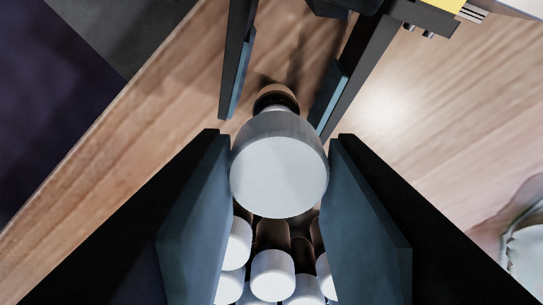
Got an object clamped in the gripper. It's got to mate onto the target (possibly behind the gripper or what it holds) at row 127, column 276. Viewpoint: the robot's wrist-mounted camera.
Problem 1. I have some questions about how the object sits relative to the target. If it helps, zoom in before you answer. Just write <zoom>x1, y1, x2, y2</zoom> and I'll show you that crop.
<zoom>190, 60, 340, 210</zoom>
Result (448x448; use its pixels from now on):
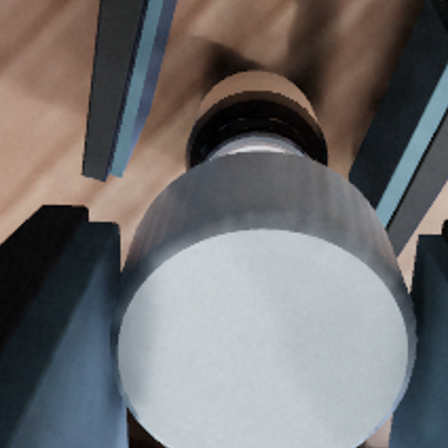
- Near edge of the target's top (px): (255, 144)
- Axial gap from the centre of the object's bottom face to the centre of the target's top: 31.4 mm
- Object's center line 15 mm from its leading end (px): (262, 355)
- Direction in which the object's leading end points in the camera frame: [0.01, -0.46, 0.89]

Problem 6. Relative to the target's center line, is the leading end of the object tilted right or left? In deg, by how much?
0°
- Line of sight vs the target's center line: 18°
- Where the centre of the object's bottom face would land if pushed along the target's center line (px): (256, 189)
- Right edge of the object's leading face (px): (391, 271)
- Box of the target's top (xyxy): [199, 145, 316, 257]
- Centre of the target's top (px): (258, 203)
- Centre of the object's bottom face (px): (259, 276)

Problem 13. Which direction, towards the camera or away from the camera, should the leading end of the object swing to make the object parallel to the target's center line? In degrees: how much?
Away, 4°

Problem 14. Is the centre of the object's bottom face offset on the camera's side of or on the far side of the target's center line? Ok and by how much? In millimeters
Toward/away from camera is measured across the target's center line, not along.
Camera's side, 2.1 mm
